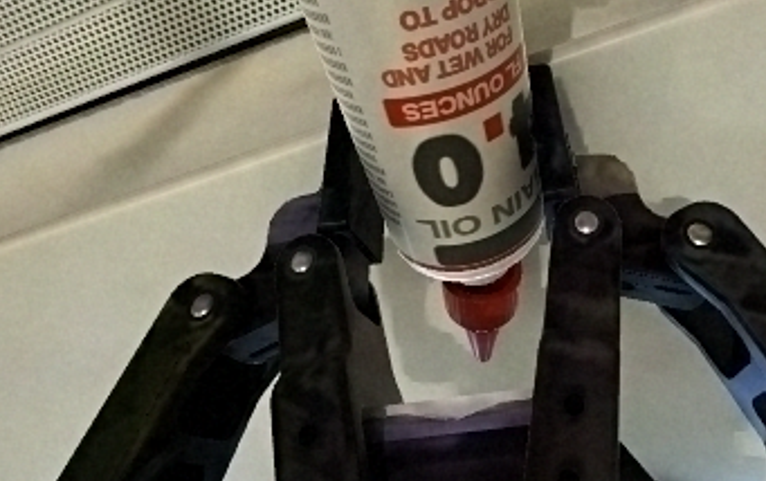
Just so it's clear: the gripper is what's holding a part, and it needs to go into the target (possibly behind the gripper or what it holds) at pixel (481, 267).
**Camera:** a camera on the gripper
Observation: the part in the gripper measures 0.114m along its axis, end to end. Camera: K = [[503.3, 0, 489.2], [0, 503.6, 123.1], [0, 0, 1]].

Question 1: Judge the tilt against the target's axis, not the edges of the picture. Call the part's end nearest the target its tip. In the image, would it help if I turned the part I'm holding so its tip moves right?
No
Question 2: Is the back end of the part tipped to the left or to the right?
left
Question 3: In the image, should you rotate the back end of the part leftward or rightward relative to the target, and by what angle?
Rightward, 9°
